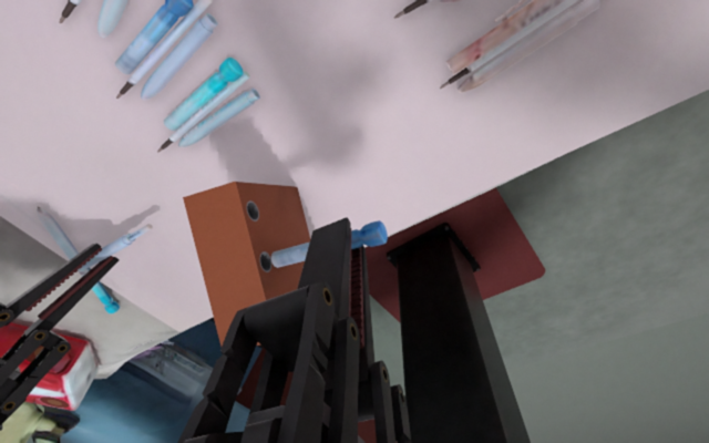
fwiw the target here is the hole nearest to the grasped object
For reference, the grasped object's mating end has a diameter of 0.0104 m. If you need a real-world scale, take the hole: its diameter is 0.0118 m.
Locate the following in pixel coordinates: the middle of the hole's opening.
x=265, y=261

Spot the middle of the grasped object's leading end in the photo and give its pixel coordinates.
x=276, y=259

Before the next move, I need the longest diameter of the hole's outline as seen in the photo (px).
18 px

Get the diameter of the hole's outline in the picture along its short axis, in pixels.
10 px

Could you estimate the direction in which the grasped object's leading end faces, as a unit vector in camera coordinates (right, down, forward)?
[-0.89, 0.25, 0.37]

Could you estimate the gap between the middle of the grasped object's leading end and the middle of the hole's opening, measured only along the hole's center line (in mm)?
6 mm

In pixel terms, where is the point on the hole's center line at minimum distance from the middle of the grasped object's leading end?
x=274, y=259

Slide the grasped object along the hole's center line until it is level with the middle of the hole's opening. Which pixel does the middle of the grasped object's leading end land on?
x=267, y=261

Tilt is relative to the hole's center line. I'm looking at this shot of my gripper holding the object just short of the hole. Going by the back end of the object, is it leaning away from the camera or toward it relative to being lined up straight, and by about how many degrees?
Toward the camera, 8°

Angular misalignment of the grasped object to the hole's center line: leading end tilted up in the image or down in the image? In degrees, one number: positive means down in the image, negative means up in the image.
1

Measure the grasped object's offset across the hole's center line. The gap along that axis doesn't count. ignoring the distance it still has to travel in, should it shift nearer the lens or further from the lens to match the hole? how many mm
nearer the lens, 2 mm
